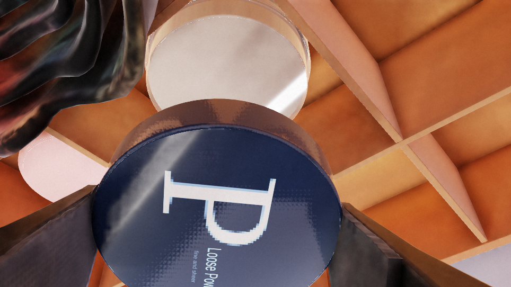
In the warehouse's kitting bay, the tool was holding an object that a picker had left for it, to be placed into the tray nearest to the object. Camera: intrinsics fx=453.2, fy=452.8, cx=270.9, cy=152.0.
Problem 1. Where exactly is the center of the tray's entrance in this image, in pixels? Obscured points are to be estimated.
(227, 134)
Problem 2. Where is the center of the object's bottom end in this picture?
(221, 201)
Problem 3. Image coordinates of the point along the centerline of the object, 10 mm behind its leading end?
(220, 224)
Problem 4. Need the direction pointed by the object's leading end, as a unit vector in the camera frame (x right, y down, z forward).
[-0.05, -0.52, 0.85]
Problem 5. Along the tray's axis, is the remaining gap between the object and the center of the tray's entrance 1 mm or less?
No
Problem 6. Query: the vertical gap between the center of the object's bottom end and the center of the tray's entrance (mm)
27.3
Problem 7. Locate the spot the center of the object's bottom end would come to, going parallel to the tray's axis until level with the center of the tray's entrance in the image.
(225, 134)
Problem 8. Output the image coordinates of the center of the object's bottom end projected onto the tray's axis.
(224, 202)
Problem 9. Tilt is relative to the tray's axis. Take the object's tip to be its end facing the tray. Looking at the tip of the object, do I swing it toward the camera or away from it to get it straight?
Toward
